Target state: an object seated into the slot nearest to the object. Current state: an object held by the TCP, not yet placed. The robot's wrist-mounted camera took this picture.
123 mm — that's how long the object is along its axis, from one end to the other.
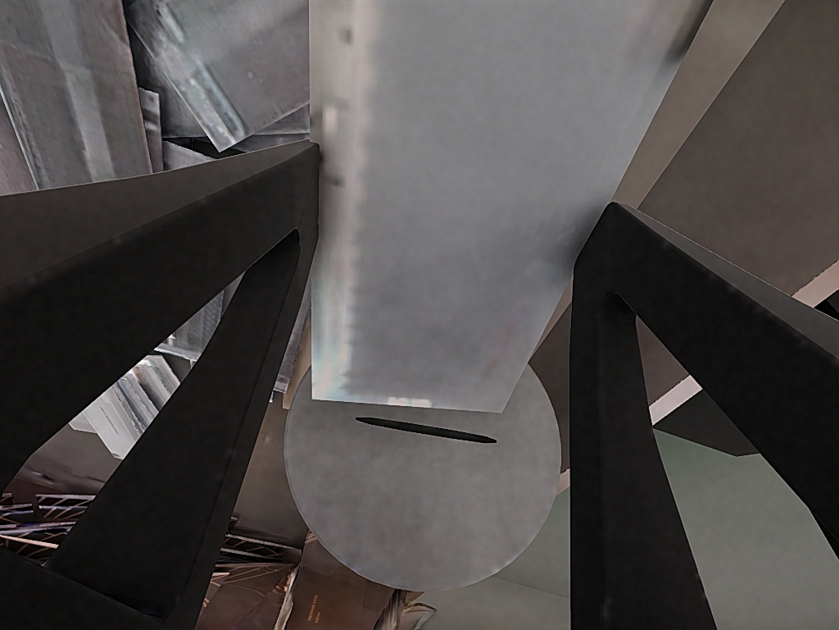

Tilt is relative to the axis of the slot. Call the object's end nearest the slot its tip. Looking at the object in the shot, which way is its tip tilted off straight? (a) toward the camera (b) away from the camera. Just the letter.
a
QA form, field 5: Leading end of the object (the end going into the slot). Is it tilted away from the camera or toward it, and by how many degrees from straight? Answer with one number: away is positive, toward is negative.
-15°
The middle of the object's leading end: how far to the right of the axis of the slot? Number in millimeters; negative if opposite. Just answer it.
-7.0
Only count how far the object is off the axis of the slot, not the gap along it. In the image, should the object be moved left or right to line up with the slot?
Right
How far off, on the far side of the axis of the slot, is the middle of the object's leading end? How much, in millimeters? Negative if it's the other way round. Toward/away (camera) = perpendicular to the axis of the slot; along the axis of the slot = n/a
-9.0
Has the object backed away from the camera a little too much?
No
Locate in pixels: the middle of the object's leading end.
[409, 405]
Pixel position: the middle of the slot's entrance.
[426, 430]
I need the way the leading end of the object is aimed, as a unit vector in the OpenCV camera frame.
[-0.16, 0.70, 0.70]
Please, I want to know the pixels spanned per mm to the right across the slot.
2.9
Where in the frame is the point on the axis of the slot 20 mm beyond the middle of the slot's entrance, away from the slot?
[434, 411]
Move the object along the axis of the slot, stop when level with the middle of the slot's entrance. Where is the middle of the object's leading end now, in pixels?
[398, 448]
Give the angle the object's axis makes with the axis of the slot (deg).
16 degrees
